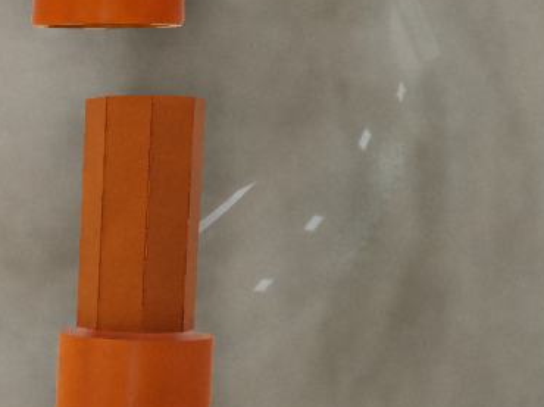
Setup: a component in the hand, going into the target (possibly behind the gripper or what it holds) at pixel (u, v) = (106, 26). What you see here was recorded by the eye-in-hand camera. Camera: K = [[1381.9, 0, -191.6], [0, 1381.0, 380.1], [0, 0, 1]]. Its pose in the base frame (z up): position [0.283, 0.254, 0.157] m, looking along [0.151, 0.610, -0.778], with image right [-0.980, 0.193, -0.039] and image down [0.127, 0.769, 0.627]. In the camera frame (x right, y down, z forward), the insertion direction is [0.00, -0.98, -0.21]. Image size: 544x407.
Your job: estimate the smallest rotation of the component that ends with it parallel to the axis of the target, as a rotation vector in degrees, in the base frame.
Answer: [-5, 1, 0]

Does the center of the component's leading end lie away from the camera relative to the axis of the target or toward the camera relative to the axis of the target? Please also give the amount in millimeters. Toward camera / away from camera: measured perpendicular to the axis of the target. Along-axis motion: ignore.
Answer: Unclear from this view: somewhere between 12 mm toward and 7 mm away. I'd look again from closer, or from another side.

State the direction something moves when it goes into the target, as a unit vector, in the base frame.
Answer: [-0.16, -0.88, -0.45]

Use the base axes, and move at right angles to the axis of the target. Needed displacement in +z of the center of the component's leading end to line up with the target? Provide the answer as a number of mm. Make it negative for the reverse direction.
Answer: -5

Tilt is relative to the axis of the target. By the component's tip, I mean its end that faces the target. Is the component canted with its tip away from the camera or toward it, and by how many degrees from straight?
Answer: Tip away from the camera, 5°

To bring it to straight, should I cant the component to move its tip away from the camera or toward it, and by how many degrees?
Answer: Tip toward the camera, 5°

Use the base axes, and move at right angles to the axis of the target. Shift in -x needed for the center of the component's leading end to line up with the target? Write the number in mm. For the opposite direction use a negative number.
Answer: -4

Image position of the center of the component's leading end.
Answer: [145, 99]

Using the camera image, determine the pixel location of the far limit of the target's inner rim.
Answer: [107, 28]

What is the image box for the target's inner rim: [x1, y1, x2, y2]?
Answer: [43, 23, 171, 28]

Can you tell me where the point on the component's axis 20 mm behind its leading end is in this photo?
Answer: [137, 273]

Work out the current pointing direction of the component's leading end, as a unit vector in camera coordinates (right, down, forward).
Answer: [0.02, -0.99, -0.13]

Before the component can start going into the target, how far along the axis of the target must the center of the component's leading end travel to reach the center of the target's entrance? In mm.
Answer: 8 mm

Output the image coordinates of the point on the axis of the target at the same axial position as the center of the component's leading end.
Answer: [103, 98]
